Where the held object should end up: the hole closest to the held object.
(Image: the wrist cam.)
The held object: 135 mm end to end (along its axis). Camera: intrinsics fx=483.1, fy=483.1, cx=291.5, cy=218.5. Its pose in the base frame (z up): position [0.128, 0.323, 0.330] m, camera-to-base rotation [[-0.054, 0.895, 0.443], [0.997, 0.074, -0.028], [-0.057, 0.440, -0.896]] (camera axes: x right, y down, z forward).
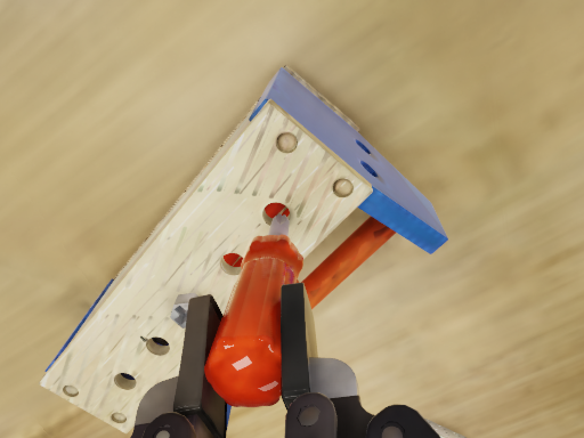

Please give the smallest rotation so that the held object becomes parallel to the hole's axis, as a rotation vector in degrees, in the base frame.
[0, 7, 0]
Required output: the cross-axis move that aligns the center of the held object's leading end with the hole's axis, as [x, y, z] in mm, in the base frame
[-0.3, -3.1, 0.0]
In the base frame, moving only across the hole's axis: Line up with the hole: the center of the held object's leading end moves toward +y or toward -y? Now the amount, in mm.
3.1 mm -y
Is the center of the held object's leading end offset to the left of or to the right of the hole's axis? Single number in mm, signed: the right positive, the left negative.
3.1
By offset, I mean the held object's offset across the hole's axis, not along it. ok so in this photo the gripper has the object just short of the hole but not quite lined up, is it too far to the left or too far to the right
too far to the right
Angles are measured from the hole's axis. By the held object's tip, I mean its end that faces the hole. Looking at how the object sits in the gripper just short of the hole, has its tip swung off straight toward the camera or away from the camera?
Its tip has swung 7° away from the camera.
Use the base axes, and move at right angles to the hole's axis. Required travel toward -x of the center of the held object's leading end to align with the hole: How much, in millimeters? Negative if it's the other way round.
0.3
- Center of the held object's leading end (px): [281, 217]
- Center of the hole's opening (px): [276, 215]
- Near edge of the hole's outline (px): [278, 202]
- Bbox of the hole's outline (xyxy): [262, 202, 289, 227]
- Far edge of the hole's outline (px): [274, 227]
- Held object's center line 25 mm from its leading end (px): [278, 234]
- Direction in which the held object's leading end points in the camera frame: [0.04, -0.32, 0.94]
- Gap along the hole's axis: 2.1 mm
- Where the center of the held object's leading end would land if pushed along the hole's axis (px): [282, 215]
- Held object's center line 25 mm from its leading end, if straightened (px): [277, 240]
